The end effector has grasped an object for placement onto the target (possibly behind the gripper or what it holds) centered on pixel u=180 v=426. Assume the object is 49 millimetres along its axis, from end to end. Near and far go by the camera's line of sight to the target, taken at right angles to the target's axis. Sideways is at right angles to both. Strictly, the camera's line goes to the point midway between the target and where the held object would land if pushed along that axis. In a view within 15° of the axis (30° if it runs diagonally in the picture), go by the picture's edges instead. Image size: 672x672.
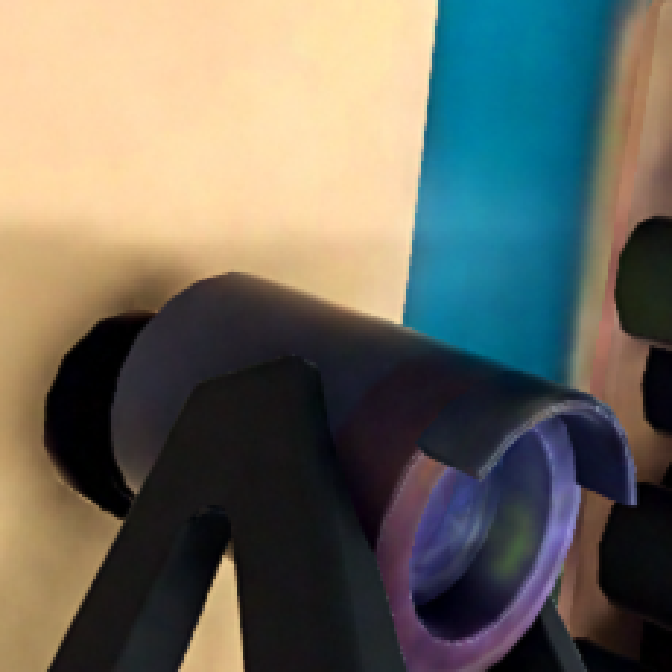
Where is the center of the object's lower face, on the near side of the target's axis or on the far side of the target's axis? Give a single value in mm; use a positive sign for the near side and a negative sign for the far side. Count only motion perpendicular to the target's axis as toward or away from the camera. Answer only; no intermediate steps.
-2.0
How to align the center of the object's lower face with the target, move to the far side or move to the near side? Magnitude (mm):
near side, 2.0 mm
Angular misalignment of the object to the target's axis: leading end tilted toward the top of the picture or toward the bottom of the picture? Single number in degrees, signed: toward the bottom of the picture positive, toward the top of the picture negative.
-4
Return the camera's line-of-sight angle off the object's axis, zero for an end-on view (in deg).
41 degrees
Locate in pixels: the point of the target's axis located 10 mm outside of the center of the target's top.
x=232, y=449
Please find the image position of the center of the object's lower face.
x=217, y=392
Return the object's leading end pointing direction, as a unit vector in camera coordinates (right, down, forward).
[-0.67, -0.15, 0.72]
